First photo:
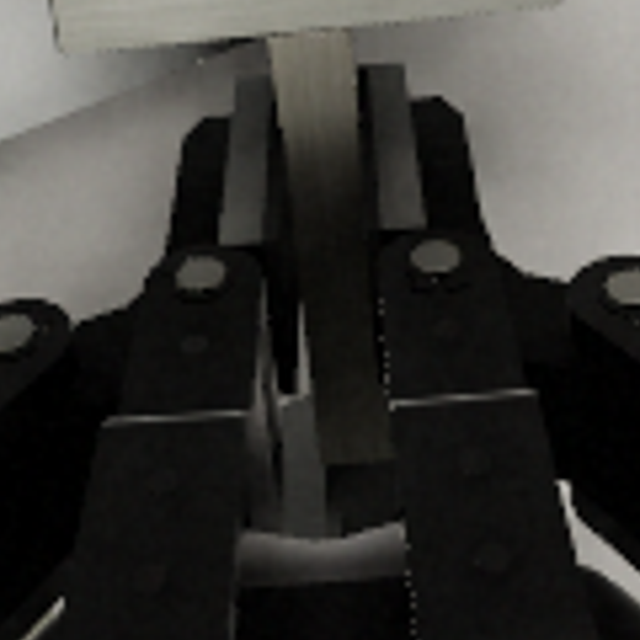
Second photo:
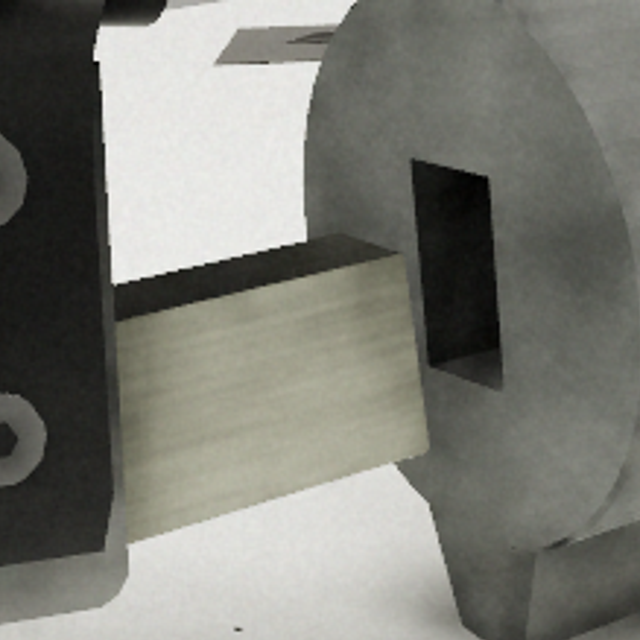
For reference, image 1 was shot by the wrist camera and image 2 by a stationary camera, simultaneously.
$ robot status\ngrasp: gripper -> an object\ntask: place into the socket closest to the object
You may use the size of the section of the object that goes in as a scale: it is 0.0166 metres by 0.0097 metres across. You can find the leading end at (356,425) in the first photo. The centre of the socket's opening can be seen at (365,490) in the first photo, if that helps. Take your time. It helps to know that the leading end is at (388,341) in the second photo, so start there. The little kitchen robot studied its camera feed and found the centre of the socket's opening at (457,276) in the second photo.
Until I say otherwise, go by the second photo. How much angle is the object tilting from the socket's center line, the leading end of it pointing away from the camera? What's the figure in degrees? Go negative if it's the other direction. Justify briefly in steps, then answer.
Leading end at (388,341)
20 mm back along its center line: (161,402)
If it were straight, that would be at (166,395)
The difference has a component of 8.2 px further from the camera
At about 5.59 px/mm, that's 8.2 / 5.59 = 1.5 mm
Its rear end leans asin(1.5 / 20) = 4° that way, so its leading end points nearer to the camera
Answer: -4
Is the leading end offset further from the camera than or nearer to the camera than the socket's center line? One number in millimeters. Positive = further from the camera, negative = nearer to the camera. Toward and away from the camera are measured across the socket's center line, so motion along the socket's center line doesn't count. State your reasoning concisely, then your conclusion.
The second photo: leading end at (388,341), socket at (457,276)
The first photo: leading end at (356,425), socket at (365,490)
Let g be the gap along the axis, d the offset away from the second photo's camera, and s the offset downward in the second photo
s ≈ 3.9 mm
In the second photo it looks 6.8 mm out along the axis: 0.83 g + 0.55 d - 0.01 s = 6.8
In the first photo it looks 0.5 mm across the axis (right is positive): 0.98 d - 0.2 s = 0.5
Solving: g = 7.4 mm, d = 1.3 mm
Answer: 1.3
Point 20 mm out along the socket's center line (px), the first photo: (341,365)
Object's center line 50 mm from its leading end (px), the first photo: (318,83)
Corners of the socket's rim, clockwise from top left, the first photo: (325,451), (402,440), (409,533), (324,544)
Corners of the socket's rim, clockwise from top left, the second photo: (409,158), (489,176), (504,393), (428,366)
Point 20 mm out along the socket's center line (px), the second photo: (245,323)
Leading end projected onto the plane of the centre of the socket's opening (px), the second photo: (460,324)
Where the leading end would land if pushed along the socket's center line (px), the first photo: (365,469)
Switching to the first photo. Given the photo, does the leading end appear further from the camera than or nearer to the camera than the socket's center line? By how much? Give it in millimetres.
Further, 4.1 mm
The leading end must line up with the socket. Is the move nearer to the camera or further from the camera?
Nearer
